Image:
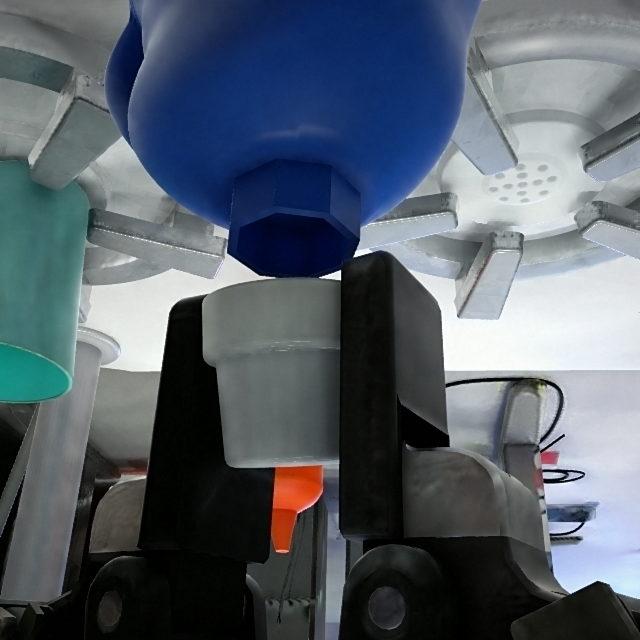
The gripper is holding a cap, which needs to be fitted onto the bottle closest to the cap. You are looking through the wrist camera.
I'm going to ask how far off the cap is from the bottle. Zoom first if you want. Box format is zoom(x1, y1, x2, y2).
zoom(140, 120, 510, 490)
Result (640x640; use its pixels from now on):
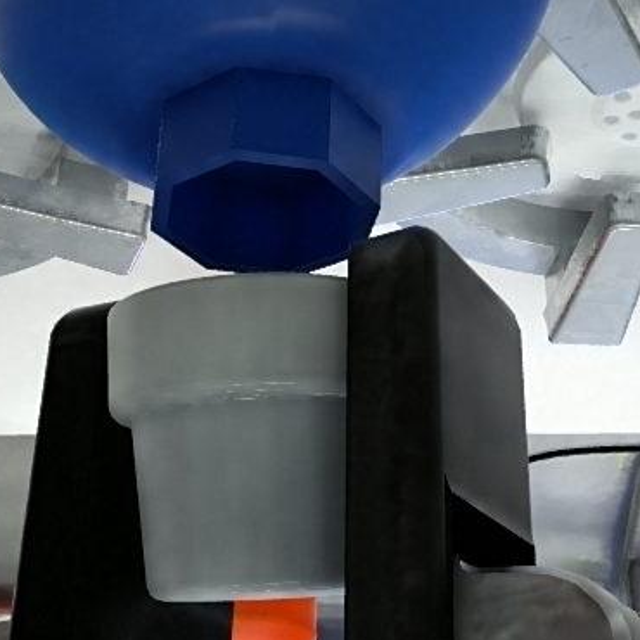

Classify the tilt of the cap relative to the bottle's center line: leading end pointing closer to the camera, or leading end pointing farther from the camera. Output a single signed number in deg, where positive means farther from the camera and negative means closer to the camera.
-16

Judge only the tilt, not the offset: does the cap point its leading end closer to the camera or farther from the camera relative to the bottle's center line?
Closer

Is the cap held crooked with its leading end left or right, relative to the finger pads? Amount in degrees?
2° right

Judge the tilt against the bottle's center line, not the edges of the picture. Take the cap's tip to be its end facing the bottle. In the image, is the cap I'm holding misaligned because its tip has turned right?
No

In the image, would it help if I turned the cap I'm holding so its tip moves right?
Yes

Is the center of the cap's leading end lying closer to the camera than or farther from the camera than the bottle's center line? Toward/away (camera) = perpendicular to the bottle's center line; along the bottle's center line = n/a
Farther

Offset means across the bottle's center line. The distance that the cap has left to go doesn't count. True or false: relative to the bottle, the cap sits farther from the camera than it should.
True

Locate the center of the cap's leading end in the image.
(258, 309)

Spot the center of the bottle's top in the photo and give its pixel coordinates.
(263, 219)

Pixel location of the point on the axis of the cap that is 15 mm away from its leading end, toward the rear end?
(263, 488)

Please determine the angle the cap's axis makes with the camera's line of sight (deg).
77

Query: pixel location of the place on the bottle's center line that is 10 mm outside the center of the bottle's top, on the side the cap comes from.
(258, 323)

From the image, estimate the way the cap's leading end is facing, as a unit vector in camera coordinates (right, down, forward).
[-0.04, -0.98, 0.20]

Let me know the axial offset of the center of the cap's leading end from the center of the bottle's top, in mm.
6.5

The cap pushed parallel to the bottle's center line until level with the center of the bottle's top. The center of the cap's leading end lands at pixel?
(261, 243)
